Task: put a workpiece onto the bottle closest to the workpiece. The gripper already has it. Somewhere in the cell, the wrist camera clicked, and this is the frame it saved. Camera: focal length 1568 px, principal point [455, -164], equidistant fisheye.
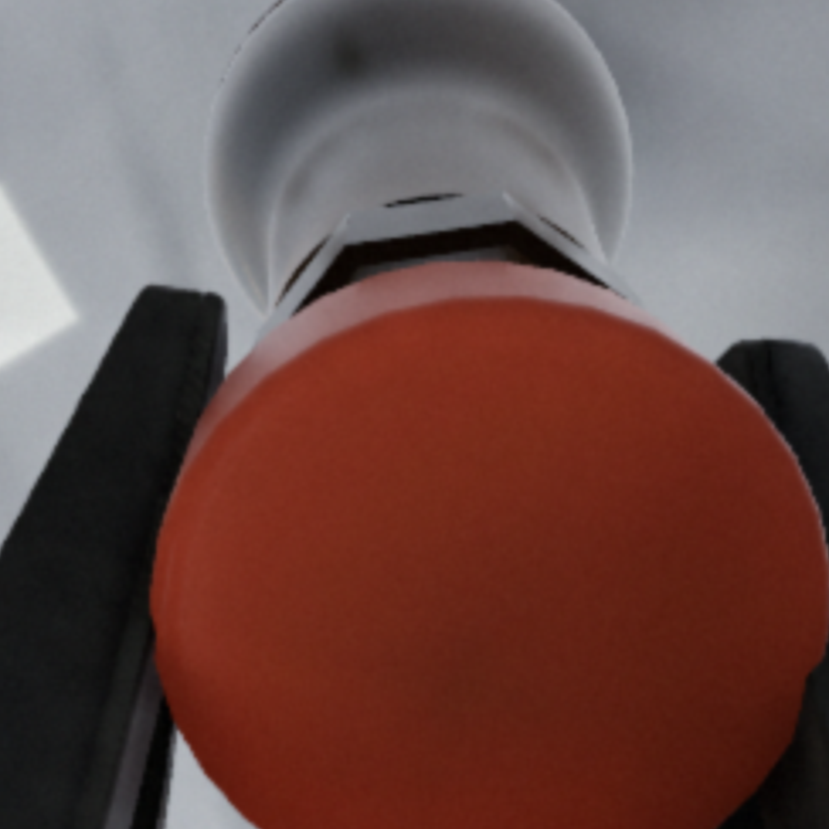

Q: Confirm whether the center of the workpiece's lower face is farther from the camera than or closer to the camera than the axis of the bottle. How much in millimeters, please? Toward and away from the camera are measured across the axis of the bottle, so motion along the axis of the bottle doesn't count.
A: farther, 2.7 mm
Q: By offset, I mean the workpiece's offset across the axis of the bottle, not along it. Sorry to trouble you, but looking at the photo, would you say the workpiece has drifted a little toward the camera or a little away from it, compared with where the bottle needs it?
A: away
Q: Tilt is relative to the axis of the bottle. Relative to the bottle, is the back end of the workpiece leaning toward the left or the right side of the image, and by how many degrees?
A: Toward the right side, 2.8 degrees
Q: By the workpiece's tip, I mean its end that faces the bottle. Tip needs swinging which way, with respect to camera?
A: Toward the camera.
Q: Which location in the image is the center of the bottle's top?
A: [459, 425]
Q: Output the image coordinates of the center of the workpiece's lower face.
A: [471, 537]
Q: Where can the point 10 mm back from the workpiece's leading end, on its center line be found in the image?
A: [493, 604]
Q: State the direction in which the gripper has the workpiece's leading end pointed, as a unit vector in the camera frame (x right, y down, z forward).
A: [-0.09, 0.12, 0.99]
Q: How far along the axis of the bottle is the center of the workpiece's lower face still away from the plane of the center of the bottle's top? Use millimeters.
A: 11.0 mm
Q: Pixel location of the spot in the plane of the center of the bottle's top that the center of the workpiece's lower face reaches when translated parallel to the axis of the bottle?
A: [460, 468]
